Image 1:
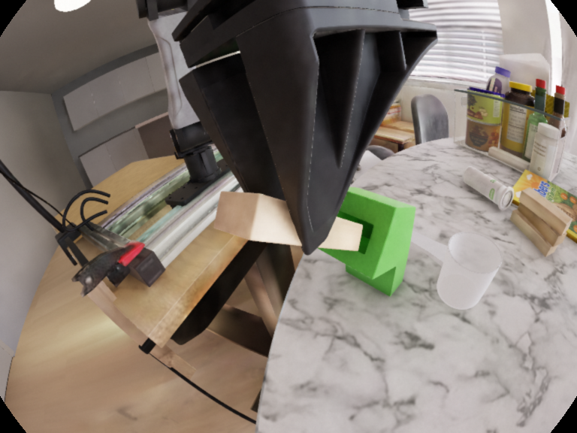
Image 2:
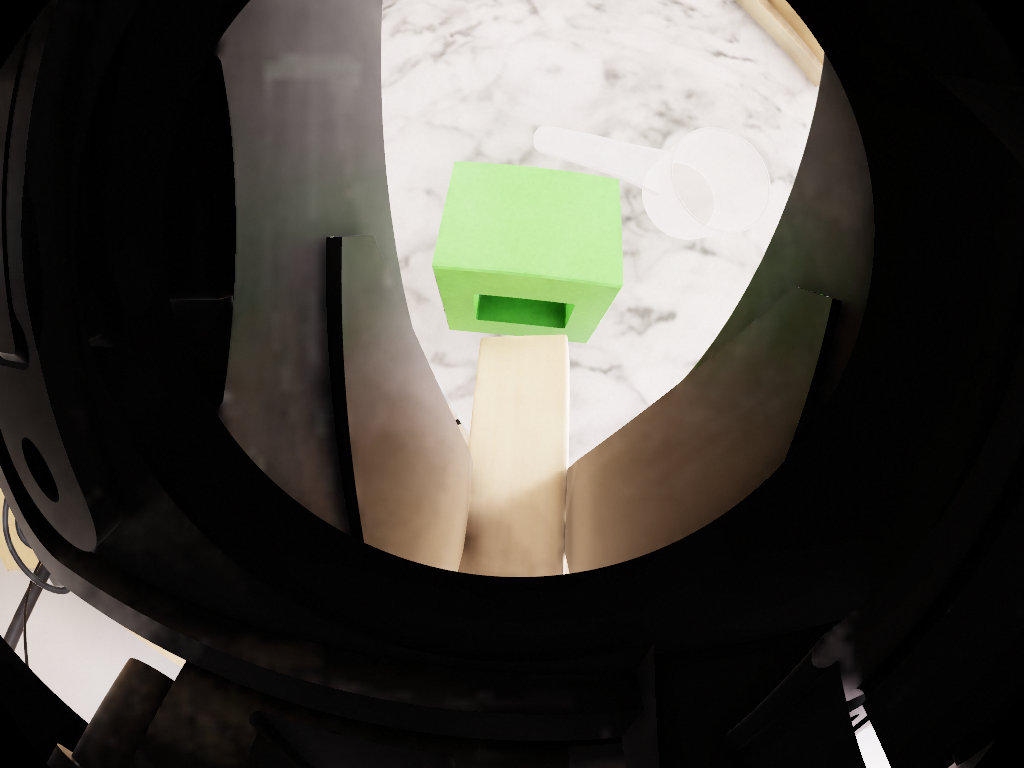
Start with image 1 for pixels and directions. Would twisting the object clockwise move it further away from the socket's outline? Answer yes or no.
No

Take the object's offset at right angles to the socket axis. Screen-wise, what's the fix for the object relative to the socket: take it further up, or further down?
Take it further up on the screen.

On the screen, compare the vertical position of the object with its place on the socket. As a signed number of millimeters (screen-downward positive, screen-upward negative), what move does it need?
-1.1 mm

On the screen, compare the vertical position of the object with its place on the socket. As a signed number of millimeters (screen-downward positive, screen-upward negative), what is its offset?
+1.1 mm

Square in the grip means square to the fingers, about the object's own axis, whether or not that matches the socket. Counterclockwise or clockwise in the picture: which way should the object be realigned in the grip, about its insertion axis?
clockwise

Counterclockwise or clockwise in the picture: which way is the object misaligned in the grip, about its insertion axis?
counterclockwise

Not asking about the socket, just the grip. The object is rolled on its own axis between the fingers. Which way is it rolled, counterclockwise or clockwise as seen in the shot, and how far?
Counterclockwise, 12°

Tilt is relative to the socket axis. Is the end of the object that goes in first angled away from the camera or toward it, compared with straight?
away

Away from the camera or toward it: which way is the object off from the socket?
toward

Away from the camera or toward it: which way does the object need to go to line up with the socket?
away

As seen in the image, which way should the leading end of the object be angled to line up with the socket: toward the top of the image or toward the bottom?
top
